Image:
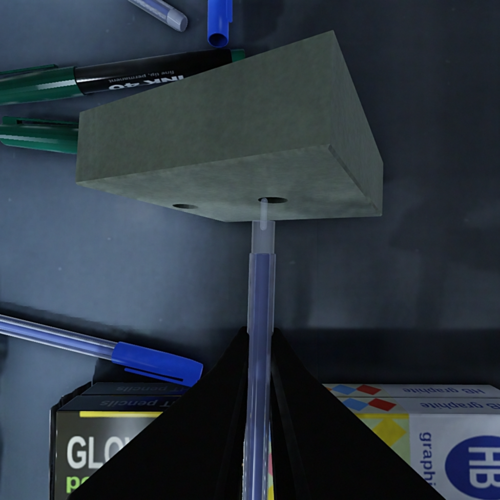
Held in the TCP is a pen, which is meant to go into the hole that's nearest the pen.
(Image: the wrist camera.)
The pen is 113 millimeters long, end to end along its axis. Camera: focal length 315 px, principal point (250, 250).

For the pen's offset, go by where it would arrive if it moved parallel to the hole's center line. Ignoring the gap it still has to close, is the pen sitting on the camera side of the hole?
Yes

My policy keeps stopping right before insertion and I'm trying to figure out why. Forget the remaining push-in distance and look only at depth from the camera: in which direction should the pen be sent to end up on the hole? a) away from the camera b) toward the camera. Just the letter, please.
a

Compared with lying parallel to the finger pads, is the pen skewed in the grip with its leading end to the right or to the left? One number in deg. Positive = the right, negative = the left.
0

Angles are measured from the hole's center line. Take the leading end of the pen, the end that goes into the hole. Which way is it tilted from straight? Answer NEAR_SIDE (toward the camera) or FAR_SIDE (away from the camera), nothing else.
NEAR_SIDE

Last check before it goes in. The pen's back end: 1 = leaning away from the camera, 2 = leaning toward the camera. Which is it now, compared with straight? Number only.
1
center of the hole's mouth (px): (273, 200)
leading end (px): (264, 197)
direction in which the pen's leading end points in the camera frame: [0.03, -1.00, -0.01]
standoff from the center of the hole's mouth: 0 mm
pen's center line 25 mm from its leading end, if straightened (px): (261, 273)
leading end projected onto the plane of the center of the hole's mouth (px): (264, 197)
